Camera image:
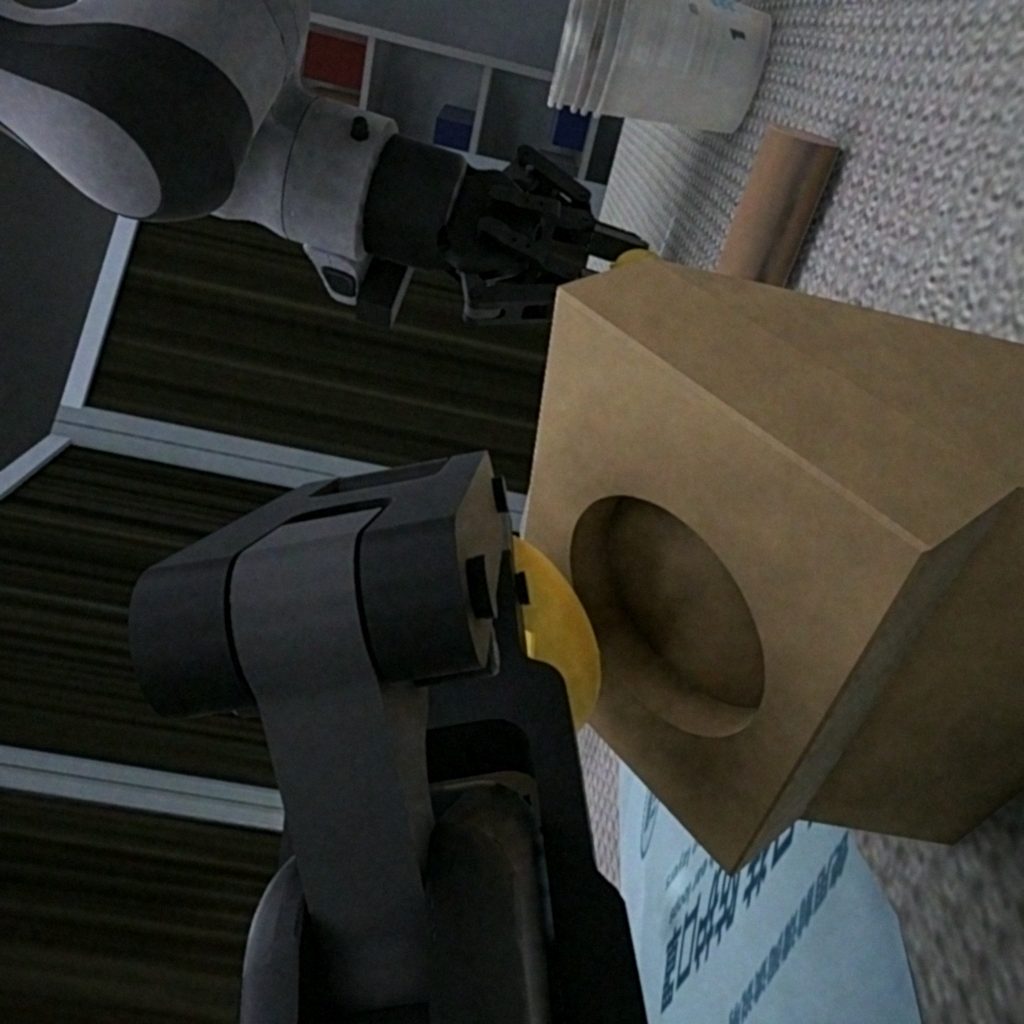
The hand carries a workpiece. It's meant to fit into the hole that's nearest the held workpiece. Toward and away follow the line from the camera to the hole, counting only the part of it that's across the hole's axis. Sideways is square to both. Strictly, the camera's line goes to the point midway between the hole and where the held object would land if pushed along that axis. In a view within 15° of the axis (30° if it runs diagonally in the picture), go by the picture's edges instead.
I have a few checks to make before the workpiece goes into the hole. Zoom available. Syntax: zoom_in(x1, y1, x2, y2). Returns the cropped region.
zoom_in(390, 380, 930, 920)
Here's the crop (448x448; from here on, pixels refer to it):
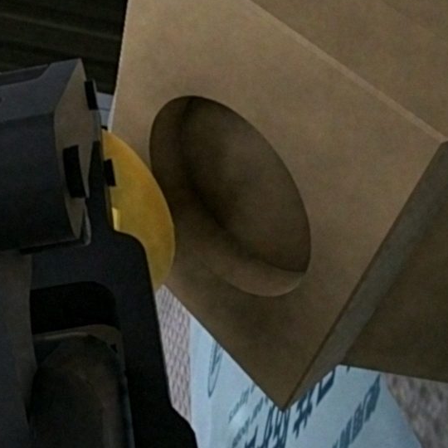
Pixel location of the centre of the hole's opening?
(221, 197)
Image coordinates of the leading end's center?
(127, 196)
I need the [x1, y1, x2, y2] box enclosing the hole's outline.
[149, 95, 310, 296]
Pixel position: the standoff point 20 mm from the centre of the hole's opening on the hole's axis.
(153, 239)
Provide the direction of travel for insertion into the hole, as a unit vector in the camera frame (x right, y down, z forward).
[0.79, -0.38, 0.49]
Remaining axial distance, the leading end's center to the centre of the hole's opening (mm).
8.3 mm
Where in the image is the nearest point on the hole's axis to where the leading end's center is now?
(194, 214)
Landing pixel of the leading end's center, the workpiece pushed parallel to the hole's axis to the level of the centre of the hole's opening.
(153, 182)
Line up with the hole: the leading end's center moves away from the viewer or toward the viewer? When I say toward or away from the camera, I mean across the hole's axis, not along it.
toward
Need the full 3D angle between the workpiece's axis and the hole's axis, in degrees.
1
